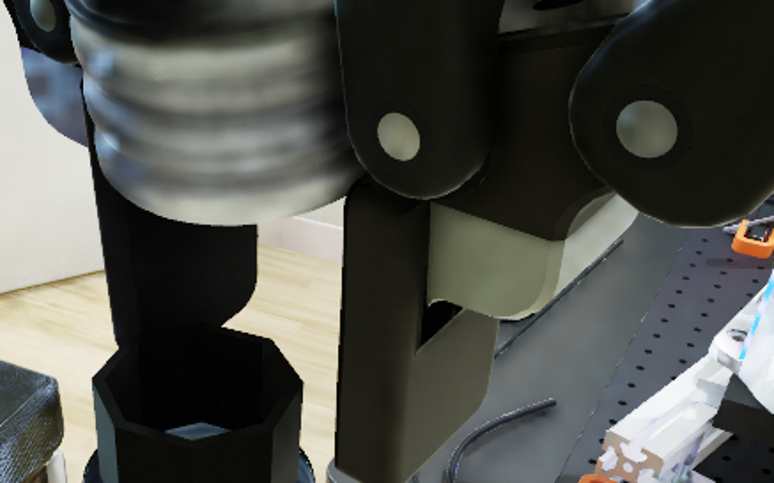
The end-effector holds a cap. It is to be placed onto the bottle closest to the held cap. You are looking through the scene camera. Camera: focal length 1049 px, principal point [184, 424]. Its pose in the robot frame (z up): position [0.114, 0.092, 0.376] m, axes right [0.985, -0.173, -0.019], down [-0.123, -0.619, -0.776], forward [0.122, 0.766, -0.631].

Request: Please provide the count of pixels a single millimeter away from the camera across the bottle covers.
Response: 5.2
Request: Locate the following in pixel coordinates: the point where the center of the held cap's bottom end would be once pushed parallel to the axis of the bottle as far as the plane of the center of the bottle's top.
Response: [243, 374]
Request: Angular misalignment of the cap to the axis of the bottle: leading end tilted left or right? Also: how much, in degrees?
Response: Right, 6°
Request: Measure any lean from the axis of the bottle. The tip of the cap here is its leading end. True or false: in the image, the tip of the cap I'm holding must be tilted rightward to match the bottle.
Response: False
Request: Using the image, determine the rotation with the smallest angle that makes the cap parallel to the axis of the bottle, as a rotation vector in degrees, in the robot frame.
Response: [-6, 7, 0]
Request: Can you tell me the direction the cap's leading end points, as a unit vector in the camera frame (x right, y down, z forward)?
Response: [0.13, 0.69, 0.72]
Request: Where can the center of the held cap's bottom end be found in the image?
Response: [247, 138]
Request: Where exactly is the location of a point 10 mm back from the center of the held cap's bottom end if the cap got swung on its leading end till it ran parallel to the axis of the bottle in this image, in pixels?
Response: [250, 35]
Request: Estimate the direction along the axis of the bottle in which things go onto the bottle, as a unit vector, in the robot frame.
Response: [0.00, 0.00, -1.00]
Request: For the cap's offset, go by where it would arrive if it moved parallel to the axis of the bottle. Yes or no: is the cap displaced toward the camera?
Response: No
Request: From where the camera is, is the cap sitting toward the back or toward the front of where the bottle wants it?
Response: back
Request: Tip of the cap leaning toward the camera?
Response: No
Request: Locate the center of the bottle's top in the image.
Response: [197, 380]
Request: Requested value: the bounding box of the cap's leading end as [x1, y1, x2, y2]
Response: [100, 63, 401, 228]
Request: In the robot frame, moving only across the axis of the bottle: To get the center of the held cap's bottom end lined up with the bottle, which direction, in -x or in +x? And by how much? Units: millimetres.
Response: -x, 5.3 mm
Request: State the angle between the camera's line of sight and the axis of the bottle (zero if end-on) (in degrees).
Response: 53°
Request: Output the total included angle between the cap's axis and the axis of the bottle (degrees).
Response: 9°
